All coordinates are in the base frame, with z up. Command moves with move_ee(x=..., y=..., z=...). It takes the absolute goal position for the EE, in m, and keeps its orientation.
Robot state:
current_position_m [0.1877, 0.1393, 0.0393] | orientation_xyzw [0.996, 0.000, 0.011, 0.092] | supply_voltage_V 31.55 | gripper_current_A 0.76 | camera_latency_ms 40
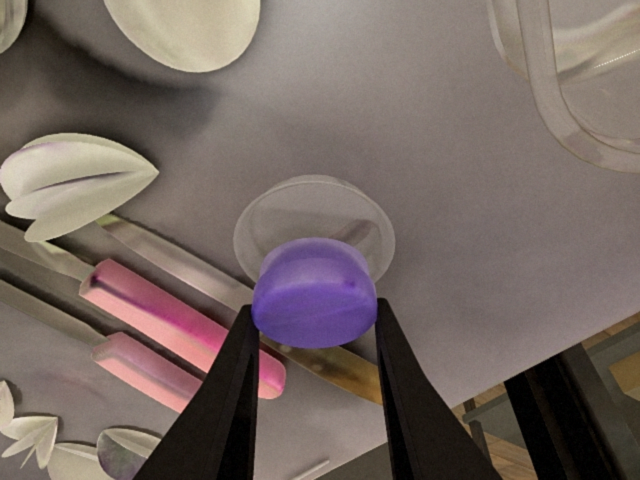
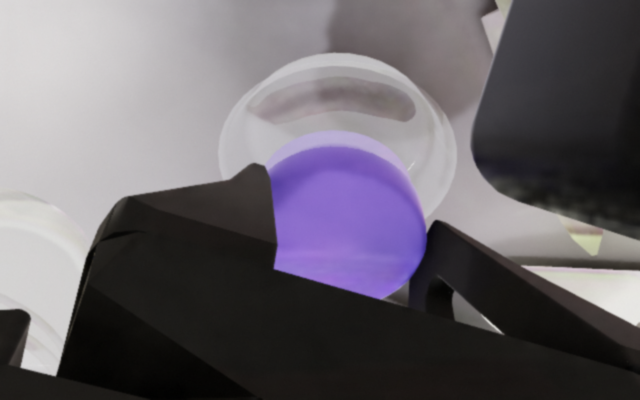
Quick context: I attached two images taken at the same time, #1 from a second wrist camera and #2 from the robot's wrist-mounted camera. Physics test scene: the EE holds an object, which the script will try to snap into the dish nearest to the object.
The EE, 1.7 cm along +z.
move_ee(x=0.1877, y=0.1393, z=0.0563)
